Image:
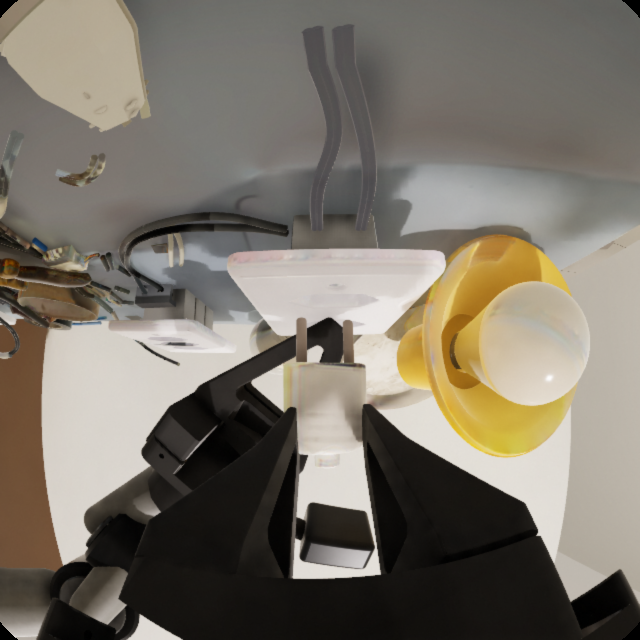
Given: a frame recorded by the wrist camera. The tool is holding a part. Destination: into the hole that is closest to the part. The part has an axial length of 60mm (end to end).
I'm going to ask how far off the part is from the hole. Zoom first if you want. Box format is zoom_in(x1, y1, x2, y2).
zoom_in(160, 240, 410, 490)
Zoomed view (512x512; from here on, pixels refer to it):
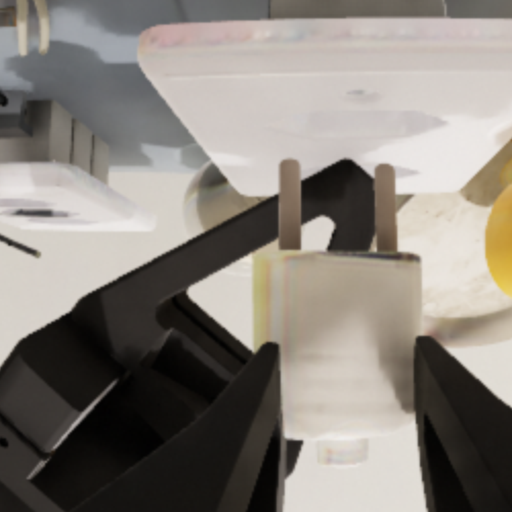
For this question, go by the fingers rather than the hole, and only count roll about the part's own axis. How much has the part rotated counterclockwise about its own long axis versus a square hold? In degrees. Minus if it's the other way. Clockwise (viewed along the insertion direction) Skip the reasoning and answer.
-16
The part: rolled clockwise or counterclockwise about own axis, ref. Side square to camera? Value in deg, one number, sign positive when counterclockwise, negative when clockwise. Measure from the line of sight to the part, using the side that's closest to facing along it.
-16
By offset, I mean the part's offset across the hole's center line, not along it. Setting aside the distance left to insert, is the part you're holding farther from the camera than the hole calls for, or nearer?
Nearer
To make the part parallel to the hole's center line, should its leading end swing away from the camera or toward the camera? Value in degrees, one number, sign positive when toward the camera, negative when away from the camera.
0
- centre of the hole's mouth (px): (359, 125)
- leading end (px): (337, 161)
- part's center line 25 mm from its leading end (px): (340, 286)
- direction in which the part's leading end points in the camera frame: [-0.01, -0.97, 0.24]
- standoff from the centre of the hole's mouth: 8.4 mm
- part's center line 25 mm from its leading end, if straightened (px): (340, 286)
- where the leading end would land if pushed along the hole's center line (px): (337, 121)
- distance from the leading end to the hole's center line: 5.5 mm
